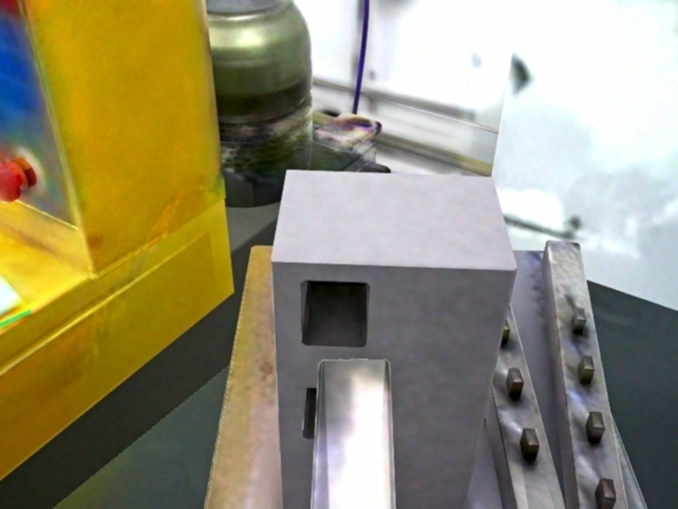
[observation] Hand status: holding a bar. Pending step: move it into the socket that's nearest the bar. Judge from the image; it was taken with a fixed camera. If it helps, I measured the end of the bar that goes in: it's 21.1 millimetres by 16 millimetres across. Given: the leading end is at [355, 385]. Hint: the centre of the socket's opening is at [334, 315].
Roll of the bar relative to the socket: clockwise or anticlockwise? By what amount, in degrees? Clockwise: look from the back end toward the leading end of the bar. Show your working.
Across its leading end, its midline runs from [321, 385] to [389, 384]
Matched to the socket, that would run from [321, 384] to [389, 386]
So it's rolled about 4° anticlockwise
Final answer: 4° anticlockwise
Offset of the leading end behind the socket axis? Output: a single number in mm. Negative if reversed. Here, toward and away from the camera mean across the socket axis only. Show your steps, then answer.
Leading end at [355, 385], socket at [334, 315]
Gap along the axis ≈ 24.7 mm
Pushed straight in, it lands at [356, 314]
Its miss has a component of 1.4 px toward the viewer
Scale that way ≈ 2.86 px/mm
Offset = 1.4 / 2.86 = 0.5 mm
Final answer: -0.5
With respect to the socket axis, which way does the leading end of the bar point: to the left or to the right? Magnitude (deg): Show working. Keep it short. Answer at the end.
Leading end at [355, 385]
20 mm back along its center line: [355, 461]
If it were straight, that would be at [354, 455]
The difference has a component of 1.1 px to the right
At about 4.71 px/mm, that's 1.1 / 4.71 = 0.2 mm
Its back end leans asin(0.2 / 20) = 1° that way, so its leading end points to the left
Final answer: 1° left
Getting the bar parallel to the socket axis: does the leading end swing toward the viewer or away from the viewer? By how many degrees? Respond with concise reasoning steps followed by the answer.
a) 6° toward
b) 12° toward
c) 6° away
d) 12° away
If it were straight, the bar would be seen about 47° from end-on
It's seen about 53° from end-on
Its back end leans 53 - 47 = 6° away from the viewer, so its leading end points toward the viewer
Final answer: c
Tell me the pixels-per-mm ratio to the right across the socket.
3.8
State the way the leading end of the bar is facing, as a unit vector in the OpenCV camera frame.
[0.02, -0.68, 0.73]
